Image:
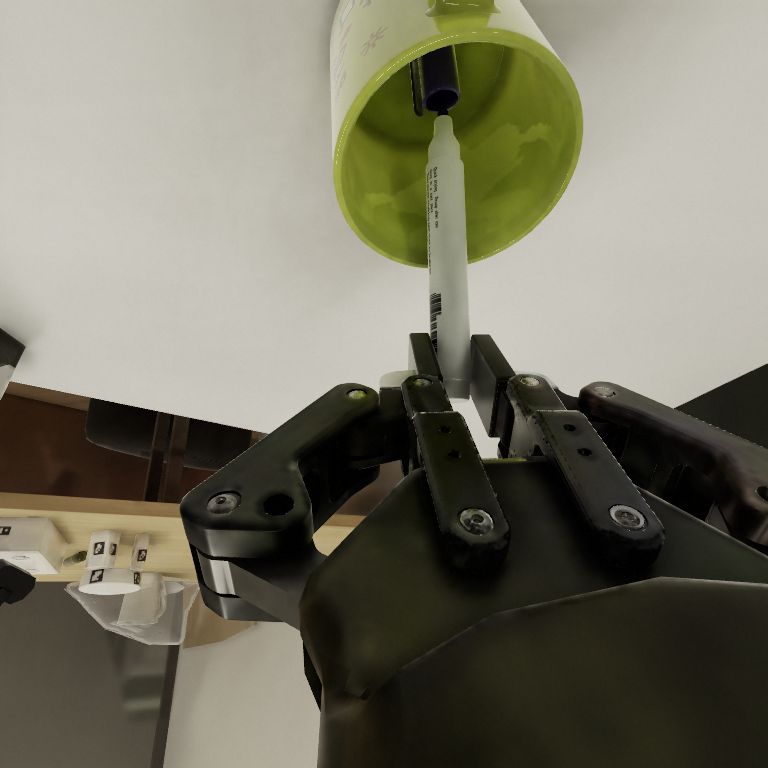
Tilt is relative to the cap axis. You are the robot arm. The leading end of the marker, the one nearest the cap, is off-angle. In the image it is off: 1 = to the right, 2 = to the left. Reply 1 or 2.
1

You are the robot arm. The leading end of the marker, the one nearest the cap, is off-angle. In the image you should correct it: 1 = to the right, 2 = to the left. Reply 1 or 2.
2

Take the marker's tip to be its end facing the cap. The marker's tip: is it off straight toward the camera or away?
Away, by 9°.

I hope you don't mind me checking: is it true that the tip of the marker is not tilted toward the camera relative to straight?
Yes
